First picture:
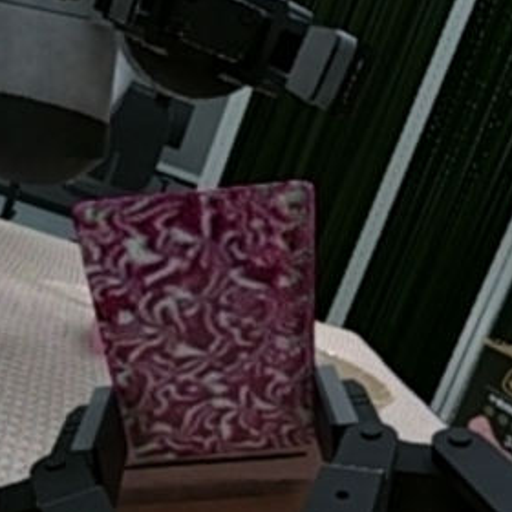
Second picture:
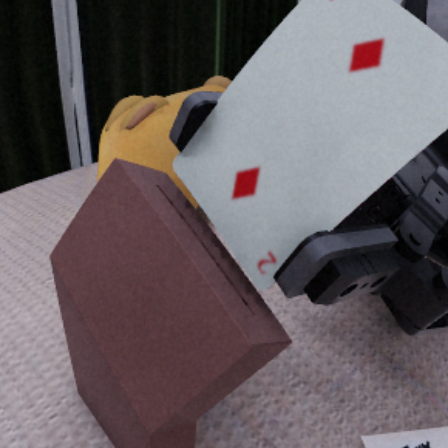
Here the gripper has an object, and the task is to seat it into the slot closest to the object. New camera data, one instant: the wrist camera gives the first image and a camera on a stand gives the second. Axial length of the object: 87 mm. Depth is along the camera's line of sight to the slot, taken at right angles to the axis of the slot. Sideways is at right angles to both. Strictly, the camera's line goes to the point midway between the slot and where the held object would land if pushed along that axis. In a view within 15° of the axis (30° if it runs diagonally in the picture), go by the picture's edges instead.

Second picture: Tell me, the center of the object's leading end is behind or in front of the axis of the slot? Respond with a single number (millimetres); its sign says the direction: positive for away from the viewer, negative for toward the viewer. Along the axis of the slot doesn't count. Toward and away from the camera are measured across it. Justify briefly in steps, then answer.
The second picture: leading end at [212, 223], slot at [201, 243]
The first picture: leading end at [223, 452], slot at [214, 461]
Let g be the gap along the axis, d the offset away from the second picture's camera, and s the offset to the right in the second picture
s ≈ -1.7 mm
In the second picture it looks 7.0 mm out along the axis: 0.93 g + 0.36 d = 7.0
In the first picture it looks 2.2 mm out along the axis: 0.56 g - 0.72 d - 0.41 s = 2.2
Solving: g = 6.4 mm, d = 2.9 mm
Answer: 2.9
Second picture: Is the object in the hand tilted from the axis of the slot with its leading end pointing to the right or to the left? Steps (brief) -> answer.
Leading end at [212, 223]
50 mm back along its center line: [320, 105]
If it were straight, that would be at [325, 108]
The difference has a component of 5.9 px to the left
At about 3.68 px/mm, that's 5.9 / 3.68 = 1.6 mm
Its rear end leans asin(1.6 / 50) = 2° that way, so its leading end points to the right
Answer: Right
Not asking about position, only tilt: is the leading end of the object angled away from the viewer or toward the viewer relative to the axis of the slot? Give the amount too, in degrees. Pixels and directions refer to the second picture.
Away, 8°
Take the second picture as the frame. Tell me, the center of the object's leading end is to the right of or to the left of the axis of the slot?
Left
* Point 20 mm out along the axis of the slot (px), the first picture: [211, 421]
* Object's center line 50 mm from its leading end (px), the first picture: [207, 320]
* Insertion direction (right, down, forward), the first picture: [0.02, 0.77, 0.64]
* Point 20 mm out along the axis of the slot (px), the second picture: [244, 198]
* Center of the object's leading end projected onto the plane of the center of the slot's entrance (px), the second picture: [200, 237]
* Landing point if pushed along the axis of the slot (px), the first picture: [224, 464]
